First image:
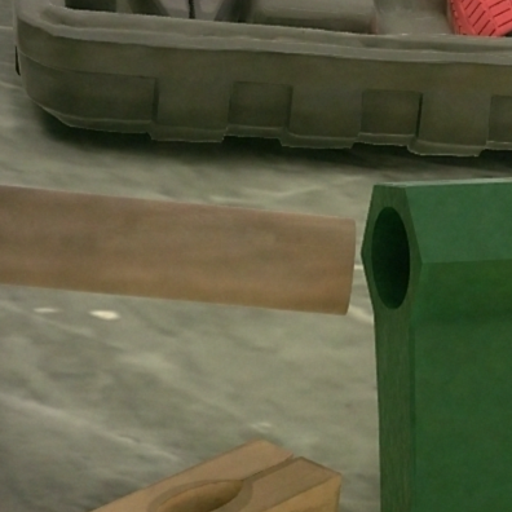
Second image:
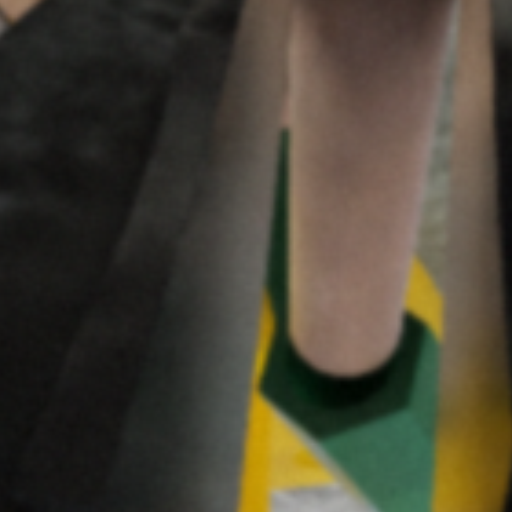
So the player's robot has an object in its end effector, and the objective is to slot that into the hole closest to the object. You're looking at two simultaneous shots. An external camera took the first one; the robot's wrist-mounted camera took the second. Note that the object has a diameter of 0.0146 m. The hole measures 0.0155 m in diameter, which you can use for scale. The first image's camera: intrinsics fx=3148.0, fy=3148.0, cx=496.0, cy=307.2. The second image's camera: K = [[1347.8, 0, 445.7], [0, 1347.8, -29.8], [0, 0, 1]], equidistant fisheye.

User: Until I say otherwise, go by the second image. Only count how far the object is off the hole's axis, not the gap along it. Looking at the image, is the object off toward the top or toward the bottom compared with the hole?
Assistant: It's off toward the top of the image.
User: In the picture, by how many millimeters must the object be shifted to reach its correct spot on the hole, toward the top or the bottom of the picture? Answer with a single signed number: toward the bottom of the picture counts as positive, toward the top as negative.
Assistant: +2.0 mm
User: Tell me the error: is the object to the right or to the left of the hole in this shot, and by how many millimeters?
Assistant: To the right, 2.1 millimeters
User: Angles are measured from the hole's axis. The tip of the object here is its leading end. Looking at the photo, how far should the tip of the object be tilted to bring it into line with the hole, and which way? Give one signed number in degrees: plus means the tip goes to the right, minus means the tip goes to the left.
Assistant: 18°
